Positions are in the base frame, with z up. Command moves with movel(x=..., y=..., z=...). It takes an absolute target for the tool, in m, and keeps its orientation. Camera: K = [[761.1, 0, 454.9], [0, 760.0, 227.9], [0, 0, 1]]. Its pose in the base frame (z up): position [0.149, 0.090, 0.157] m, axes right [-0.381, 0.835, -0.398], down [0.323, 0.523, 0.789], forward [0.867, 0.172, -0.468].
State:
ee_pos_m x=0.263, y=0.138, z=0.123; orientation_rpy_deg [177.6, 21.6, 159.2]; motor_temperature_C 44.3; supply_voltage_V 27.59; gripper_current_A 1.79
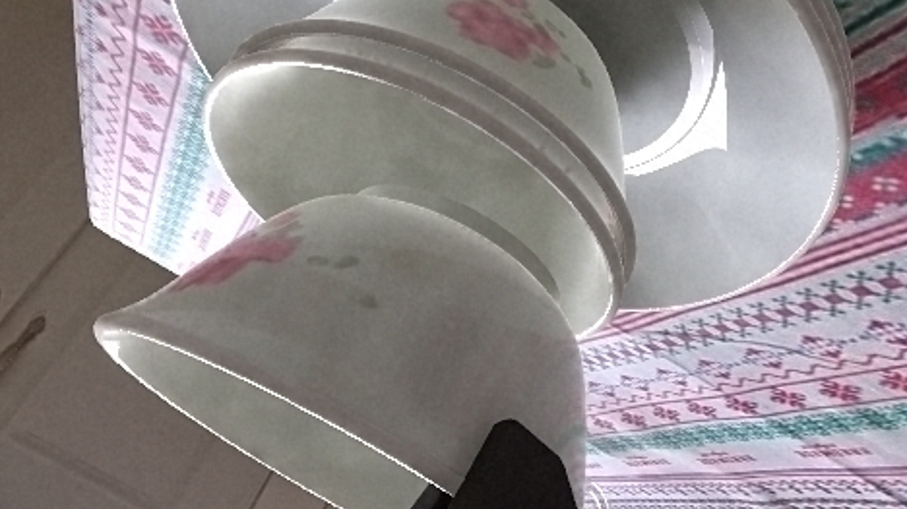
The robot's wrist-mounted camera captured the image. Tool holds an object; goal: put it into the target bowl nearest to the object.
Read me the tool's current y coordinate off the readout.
0.138 m
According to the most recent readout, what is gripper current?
1.79 A
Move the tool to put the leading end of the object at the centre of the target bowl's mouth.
movel(x=0.271, y=0.125, z=0.119)
